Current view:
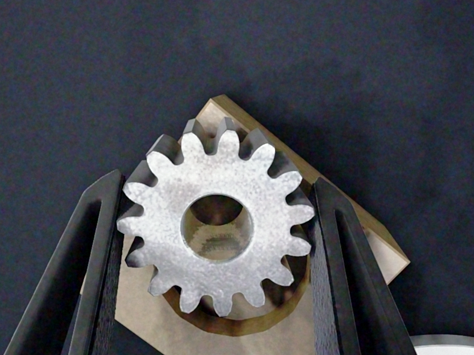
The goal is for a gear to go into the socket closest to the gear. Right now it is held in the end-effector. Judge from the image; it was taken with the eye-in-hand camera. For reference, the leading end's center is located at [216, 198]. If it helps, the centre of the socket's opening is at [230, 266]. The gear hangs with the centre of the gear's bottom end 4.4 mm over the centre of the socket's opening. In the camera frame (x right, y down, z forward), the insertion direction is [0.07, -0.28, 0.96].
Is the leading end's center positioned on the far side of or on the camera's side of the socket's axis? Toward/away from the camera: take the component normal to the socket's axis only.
camera's side
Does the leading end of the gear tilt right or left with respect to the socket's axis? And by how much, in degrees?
left, 7°
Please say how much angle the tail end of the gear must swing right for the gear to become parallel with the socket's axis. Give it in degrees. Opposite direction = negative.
-7
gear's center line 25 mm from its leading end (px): [216, 228]
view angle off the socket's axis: 22°
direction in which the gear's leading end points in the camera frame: [-0.05, -0.30, 0.95]
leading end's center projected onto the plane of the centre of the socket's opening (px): [218, 194]
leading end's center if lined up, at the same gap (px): [229, 272]
